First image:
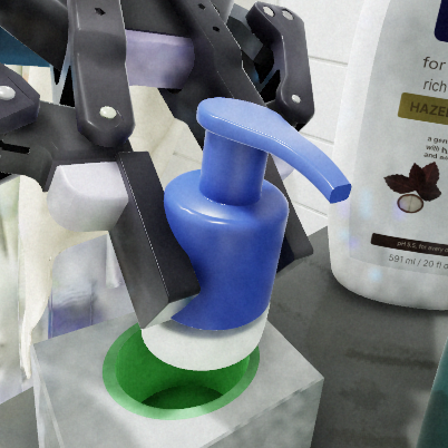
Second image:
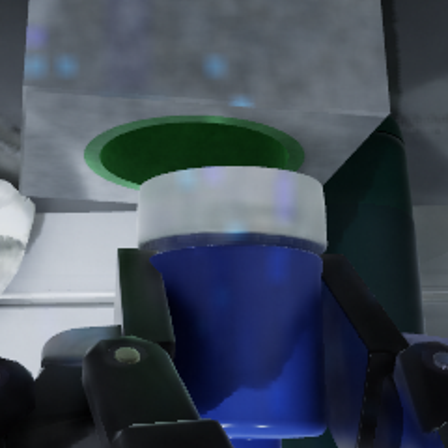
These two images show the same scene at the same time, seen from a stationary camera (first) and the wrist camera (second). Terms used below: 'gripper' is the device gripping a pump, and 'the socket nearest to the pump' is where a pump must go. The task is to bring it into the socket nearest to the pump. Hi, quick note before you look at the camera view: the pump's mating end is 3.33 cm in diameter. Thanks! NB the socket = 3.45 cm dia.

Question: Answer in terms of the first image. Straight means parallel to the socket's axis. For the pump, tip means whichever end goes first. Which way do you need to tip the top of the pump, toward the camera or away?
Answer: away
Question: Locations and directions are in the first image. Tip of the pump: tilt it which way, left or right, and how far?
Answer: 3.5° to the right
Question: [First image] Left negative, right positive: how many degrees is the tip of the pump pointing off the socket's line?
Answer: -3.5°
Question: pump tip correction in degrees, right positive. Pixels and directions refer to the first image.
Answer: 3.5
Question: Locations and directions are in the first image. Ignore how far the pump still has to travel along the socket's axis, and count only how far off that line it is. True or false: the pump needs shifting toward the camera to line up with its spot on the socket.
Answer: True
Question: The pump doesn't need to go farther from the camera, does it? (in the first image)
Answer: No, it doesn't.
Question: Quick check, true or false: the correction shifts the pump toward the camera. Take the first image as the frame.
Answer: True
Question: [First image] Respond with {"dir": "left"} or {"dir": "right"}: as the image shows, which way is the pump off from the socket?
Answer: {"dir": "right"}
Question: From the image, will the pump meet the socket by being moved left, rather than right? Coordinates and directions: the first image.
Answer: Yes
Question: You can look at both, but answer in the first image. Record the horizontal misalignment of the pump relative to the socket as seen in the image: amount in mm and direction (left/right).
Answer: 5 mm right
